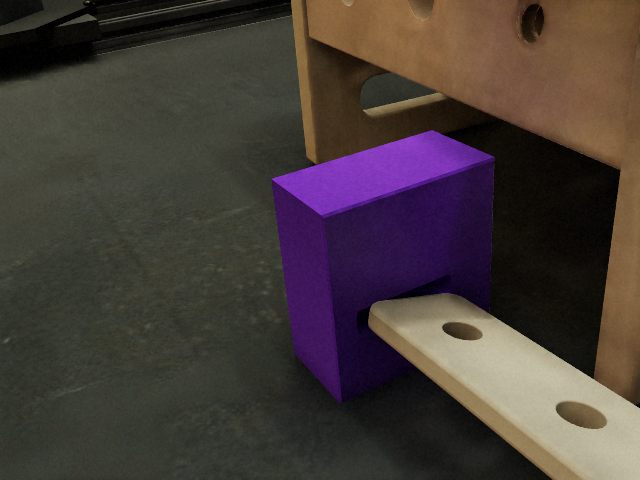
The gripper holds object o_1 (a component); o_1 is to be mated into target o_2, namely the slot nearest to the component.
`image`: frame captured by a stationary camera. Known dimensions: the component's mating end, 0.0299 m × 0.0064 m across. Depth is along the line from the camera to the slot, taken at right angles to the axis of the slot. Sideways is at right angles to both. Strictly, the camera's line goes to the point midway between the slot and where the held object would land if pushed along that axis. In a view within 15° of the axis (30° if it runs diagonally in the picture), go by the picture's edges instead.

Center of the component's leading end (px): (407, 306)
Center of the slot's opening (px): (405, 303)
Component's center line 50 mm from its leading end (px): (544, 403)
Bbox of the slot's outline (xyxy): [356, 273, 451, 335]
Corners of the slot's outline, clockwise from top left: (356, 312), (451, 273), (451, 296), (358, 335)
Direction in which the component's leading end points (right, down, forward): [-0.48, -0.34, 0.81]
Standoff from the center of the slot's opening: 1.0 mm
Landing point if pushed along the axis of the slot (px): (405, 304)
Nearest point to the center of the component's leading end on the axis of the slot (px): (407, 305)
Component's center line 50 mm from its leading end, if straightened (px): (544, 412)
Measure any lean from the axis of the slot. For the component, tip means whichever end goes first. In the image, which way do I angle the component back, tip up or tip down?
Tip up
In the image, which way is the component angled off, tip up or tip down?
Tip down
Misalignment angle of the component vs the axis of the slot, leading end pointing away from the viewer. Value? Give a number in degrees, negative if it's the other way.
2.4
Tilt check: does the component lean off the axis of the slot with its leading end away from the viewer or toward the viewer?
Away
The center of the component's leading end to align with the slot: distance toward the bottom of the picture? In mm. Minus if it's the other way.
-0.2
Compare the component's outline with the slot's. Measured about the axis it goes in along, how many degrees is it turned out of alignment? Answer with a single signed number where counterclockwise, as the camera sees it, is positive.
-14.6 degrees
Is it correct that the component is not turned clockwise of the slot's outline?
No
